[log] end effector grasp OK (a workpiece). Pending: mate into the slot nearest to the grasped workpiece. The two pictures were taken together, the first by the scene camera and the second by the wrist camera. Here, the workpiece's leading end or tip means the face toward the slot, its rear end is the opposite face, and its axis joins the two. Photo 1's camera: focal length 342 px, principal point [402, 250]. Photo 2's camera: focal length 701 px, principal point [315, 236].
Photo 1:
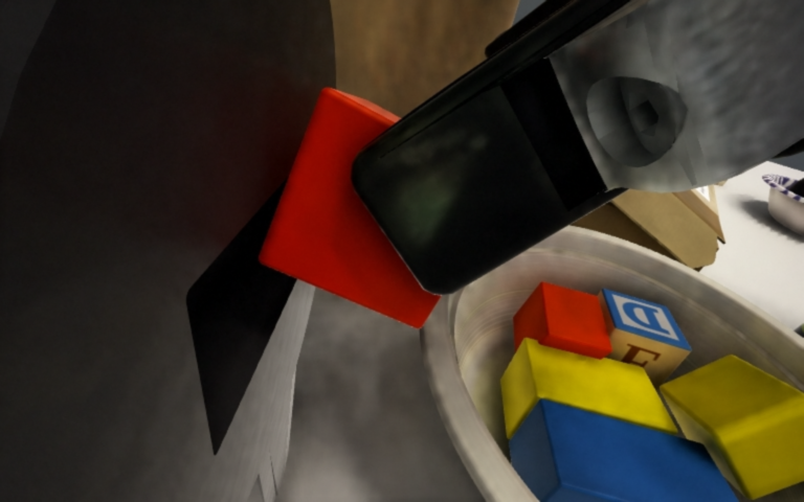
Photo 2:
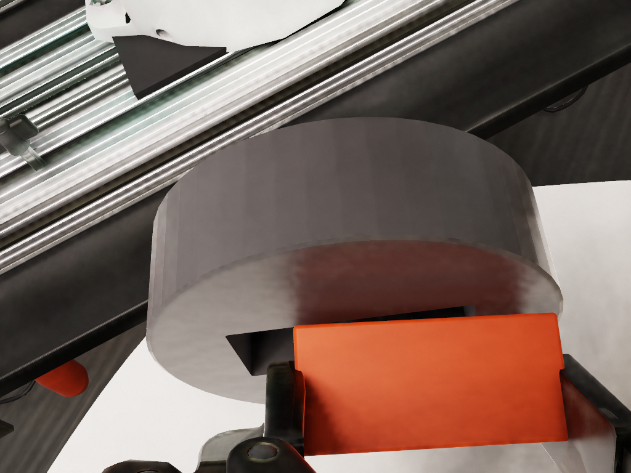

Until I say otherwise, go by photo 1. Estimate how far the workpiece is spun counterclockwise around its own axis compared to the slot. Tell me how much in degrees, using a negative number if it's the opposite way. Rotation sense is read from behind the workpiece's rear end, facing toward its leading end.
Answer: -9.1
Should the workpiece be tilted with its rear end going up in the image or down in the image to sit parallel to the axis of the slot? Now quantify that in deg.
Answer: up, 15.4°
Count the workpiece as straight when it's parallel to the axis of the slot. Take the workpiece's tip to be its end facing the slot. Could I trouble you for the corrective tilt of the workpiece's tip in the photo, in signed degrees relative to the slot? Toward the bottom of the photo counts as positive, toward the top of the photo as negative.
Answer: +15.4°
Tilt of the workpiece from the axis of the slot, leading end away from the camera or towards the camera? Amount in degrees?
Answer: towards, 4.3°
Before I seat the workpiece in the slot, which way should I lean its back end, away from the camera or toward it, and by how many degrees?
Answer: Toward the camera, by 4.3 degrees.
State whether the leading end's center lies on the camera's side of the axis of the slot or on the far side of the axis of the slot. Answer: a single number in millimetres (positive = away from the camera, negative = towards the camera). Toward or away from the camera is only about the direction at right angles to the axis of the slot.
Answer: +7.8
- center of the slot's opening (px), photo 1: [283, 253]
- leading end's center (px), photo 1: [326, 155]
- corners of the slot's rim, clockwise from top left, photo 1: [322, 137], [315, 239], [214, 458], [184, 294]
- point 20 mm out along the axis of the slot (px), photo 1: [384, 269]
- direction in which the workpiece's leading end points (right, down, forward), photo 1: [-0.89, -0.41, -0.18]
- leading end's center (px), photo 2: [416, 326]
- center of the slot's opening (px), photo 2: [354, 343]
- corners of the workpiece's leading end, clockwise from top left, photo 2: [293, 324], [557, 311], [521, 328], [293, 340]
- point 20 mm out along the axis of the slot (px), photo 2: [362, 418]
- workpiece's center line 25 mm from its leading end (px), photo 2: [426, 435]
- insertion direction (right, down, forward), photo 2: [-0.07, -0.85, 0.52]
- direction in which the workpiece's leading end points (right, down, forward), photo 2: [-0.05, -0.96, 0.27]
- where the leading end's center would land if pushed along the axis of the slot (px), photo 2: [414, 311]
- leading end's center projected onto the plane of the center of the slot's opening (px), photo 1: [307, 151]
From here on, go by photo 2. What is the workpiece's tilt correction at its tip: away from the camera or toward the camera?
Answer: The tip needs 15.8° away from the camera.
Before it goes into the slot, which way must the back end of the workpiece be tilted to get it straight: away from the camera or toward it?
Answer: The back end must be tilted 15.8° toward the camera.
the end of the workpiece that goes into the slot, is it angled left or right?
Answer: right
